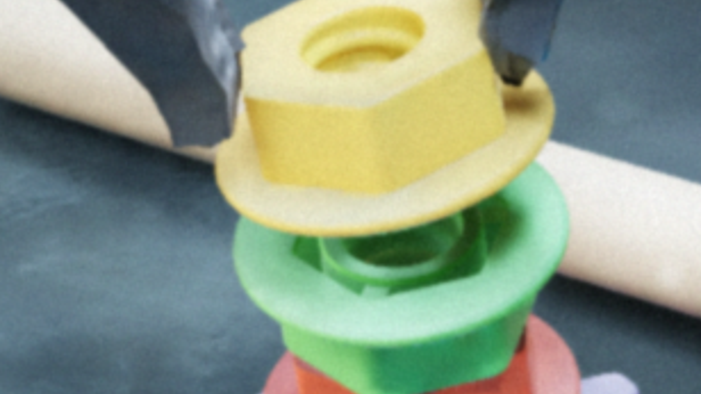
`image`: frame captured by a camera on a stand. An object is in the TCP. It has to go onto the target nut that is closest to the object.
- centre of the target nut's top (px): [400, 225]
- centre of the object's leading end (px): [386, 144]
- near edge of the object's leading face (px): [396, 235]
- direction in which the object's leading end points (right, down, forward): [0.18, 0.83, 0.52]

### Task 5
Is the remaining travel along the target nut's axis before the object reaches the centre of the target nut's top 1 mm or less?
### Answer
no
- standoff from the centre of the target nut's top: 10.8 mm
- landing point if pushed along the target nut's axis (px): [397, 227]

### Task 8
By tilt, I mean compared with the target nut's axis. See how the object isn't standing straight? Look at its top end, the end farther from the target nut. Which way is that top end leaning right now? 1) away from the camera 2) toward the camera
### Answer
1

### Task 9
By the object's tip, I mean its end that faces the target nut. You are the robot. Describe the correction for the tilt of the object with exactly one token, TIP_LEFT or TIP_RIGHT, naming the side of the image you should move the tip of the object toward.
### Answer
TIP_LEFT

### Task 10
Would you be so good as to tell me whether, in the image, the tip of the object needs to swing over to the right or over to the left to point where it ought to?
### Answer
It needs to swing 5° over to the left.
